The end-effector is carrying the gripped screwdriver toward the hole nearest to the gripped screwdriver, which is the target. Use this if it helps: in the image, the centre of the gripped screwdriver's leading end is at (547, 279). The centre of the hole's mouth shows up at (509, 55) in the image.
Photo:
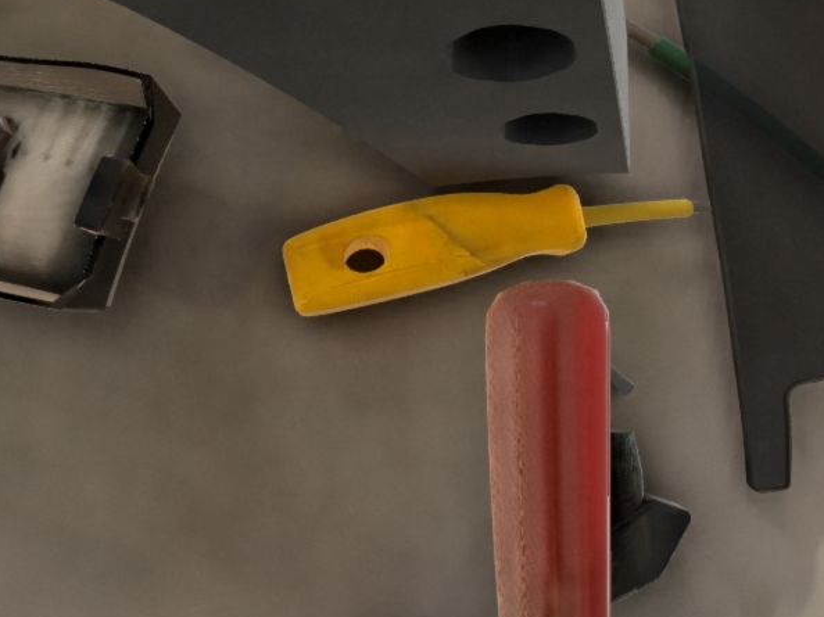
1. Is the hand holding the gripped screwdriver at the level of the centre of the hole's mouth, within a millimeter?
No

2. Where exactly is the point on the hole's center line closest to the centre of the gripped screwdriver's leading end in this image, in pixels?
(508, 276)

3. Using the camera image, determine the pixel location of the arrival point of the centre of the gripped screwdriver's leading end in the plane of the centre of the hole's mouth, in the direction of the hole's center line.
(547, 67)

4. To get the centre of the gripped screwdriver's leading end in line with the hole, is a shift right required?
No

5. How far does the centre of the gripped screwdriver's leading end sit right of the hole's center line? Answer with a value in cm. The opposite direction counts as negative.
0.6

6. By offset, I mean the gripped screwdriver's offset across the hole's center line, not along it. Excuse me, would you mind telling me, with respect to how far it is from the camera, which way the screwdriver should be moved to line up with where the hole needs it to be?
Nearer the camera

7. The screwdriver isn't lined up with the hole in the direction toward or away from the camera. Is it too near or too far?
Too far

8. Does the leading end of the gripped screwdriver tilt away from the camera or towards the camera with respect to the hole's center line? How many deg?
Towards, 0.1 degrees
